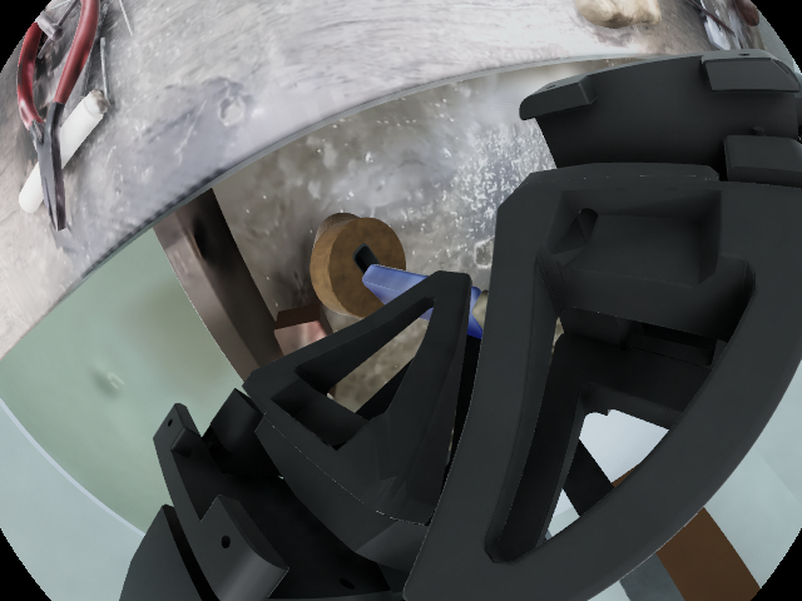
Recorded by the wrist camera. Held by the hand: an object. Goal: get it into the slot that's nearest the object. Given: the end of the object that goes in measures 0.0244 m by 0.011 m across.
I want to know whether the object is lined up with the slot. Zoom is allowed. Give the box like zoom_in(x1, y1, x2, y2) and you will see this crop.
zoom_in(260, 100, 540, 380)
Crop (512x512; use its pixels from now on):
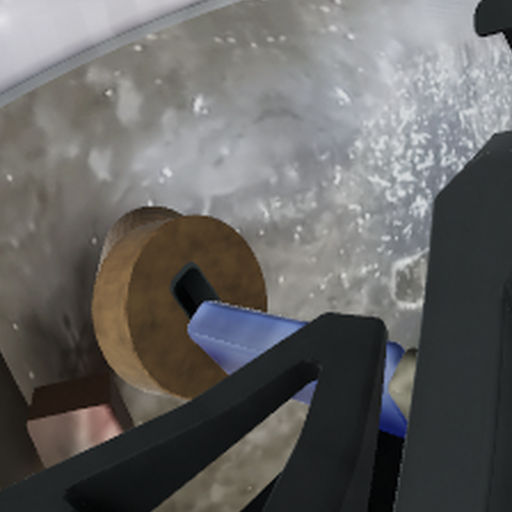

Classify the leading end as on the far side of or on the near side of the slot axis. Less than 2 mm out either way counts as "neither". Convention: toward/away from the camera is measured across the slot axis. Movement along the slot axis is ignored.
Near side

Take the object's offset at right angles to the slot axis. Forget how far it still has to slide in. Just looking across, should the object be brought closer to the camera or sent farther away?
farther away

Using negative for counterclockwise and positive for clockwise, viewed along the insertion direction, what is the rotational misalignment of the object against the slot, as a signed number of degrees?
-11°

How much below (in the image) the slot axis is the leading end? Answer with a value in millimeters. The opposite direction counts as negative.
+8.9

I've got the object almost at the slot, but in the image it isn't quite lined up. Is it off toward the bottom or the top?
bottom

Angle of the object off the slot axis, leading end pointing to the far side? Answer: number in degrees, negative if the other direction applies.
+1

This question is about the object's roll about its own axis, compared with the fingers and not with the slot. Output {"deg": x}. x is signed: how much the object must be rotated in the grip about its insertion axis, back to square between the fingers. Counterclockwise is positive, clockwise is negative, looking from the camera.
{"deg": -8}

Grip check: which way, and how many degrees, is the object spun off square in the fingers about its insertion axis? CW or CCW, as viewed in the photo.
CCW 8°

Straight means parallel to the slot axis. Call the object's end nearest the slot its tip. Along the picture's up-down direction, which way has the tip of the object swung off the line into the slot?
Upward

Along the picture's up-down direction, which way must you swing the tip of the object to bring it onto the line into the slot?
Downward

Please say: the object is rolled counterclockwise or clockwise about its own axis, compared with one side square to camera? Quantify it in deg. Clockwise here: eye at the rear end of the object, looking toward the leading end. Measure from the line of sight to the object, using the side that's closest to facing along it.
23° clockwise
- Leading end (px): [217, 339]
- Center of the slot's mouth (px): [204, 307]
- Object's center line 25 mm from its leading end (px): [285, 359]
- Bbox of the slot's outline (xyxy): [174, 268, 231, 345]
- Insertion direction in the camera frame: [-0.71, -0.07, 0.70]
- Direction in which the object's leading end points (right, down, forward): [-0.68, -0.22, 0.69]
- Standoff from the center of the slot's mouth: 20.2 mm
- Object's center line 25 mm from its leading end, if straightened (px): [287, 343]
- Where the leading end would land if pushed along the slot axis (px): [171, 337]
